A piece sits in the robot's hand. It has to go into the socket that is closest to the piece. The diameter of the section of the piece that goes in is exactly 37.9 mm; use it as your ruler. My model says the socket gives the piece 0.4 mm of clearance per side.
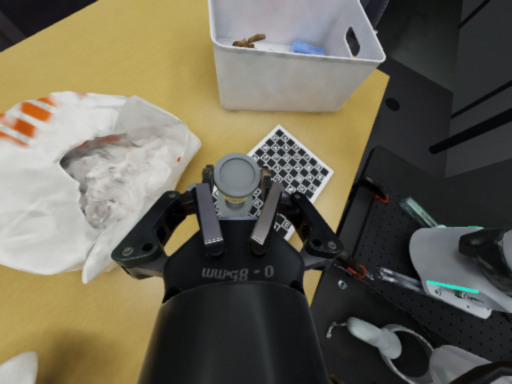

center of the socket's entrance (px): [235, 200]
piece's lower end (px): [236, 190]
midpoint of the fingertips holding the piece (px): [237, 171]
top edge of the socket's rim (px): [235, 190]
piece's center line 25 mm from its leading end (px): [236, 184]
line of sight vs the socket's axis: 14.5°
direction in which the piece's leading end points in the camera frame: [-0.14, 0.30, 0.94]
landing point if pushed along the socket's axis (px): [233, 206]
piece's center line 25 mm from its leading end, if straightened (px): [237, 184]
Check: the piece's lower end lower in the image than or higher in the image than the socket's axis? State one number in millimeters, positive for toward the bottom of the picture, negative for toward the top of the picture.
13
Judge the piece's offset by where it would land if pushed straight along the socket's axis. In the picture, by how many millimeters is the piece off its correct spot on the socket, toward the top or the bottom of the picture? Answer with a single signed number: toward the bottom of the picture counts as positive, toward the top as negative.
+13 mm
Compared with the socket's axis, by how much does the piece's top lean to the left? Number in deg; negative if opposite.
1.2
